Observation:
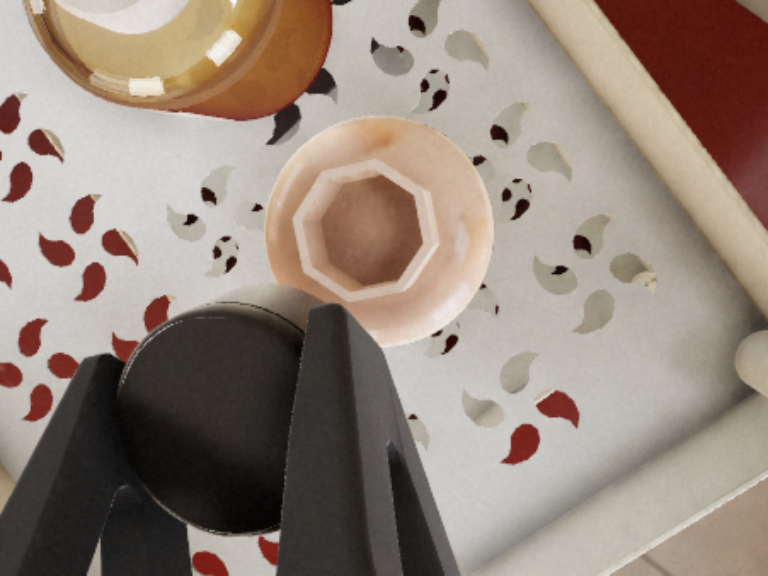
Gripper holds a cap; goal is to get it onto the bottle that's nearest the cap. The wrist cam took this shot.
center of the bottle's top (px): (361, 231)
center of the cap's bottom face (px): (272, 385)
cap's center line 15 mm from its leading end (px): (228, 421)
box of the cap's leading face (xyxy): [177, 282, 373, 484]
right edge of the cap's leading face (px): (374, 393)
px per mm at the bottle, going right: 6.6
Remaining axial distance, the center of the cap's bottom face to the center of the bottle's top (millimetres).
Hard to tell when looking along the axis: probably 21 to 38 mm. A look from the side would settle it.
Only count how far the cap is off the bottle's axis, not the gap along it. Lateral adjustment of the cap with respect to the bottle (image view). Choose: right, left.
Right
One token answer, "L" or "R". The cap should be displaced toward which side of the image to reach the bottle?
R
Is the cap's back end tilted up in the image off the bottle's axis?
no
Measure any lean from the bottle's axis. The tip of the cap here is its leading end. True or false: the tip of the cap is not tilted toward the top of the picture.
False
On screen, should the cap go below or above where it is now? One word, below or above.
above
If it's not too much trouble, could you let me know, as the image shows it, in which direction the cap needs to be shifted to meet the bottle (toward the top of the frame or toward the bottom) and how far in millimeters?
Toward the top of the frame, 18.9 mm
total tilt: 10°
